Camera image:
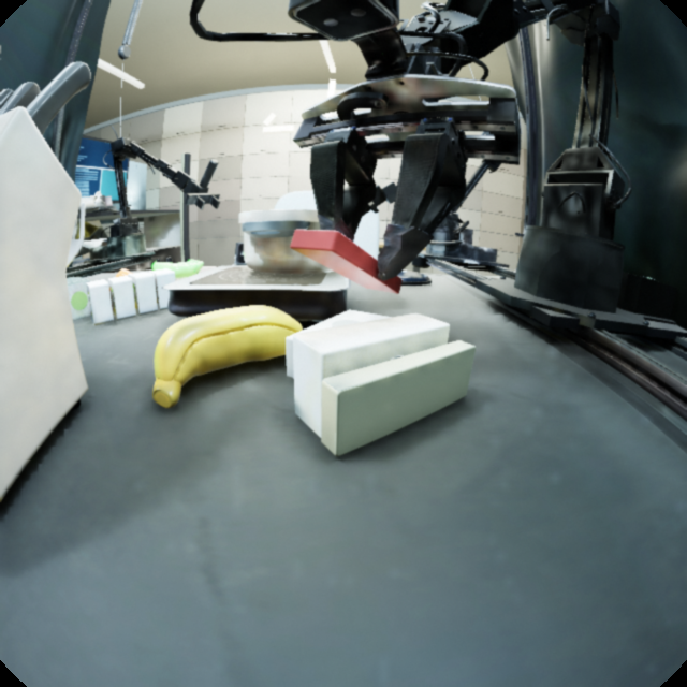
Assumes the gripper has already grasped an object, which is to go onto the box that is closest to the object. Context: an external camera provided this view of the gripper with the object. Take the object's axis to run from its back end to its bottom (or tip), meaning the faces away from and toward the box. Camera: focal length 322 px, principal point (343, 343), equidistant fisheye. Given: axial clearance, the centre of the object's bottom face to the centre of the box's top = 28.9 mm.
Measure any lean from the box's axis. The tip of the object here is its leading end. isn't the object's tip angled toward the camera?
yes
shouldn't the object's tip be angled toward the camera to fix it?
no
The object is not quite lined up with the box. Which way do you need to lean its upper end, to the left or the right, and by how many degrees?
To the left, 12°
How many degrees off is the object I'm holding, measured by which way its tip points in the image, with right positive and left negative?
-12°
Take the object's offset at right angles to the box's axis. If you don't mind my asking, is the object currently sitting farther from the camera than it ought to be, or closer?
closer
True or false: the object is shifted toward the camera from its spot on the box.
True
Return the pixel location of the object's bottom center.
(352, 273)
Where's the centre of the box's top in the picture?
(349, 324)
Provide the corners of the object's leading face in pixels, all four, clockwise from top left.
(288, 247), (332, 251), (399, 294), (364, 288)
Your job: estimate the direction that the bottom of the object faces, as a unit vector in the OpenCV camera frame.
[-0.26, 0.97, 0.04]
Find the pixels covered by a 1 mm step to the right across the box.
1.8
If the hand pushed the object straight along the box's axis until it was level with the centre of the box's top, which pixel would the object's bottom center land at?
(349, 326)
